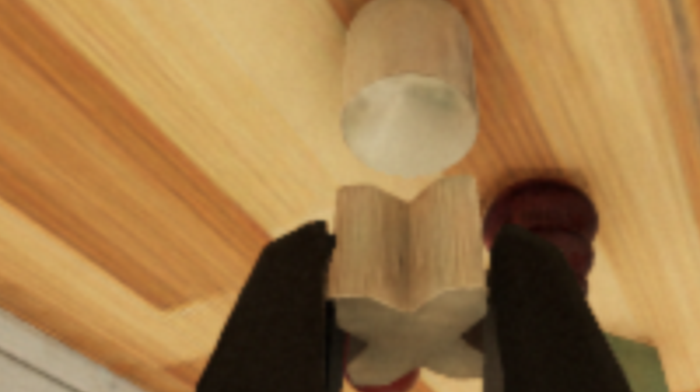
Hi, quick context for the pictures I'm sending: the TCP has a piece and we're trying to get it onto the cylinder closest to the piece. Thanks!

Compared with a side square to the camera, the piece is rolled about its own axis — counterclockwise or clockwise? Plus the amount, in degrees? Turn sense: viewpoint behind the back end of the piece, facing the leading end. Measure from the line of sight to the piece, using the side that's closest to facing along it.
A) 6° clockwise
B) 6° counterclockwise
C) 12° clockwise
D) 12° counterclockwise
B
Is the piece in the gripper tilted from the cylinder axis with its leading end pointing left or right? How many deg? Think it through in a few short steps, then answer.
Leading end at (412, 230)
20 mm back along its center line: (413, 319)
If it were straight, that would be at (414, 323)
The difference has a component of 0.2 px left
At about 6.14 px/mm, that's 0.2 / 6.14 = 0.0 mm
Its back end leans asin(0.0 / 20) = 0° that way
=> 0°
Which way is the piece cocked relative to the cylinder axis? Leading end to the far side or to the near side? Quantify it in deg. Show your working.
If it were straight, the piece would be seen about 49° from end-on
It's seen about 46° from end-on
Its back end leans 49 - 46 = 3° to the near side, so its leading end points to the far side
=> 3° to the far side
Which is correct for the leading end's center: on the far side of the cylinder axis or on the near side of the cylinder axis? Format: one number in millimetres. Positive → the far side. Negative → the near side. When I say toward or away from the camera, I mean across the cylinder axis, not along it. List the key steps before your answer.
Leading end at (412, 230), cylinder at (409, 130)
Gap along the axis ≈ 28.9 mm
Pushed straight on, it lands at (411, 124)
Its miss has a component of 5.8 px to the near side
Scale that way ≈ 3.7 px/mm
Offset = 5.8 / 3.7 = 1.6 mm
=> -1.6
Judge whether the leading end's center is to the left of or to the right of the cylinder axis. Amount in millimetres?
0.3 mm right
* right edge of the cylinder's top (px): (479, 129)
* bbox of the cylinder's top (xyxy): [340, 72, 479, 179]
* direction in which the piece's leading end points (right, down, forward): [-0.01, -0.75, 0.66]
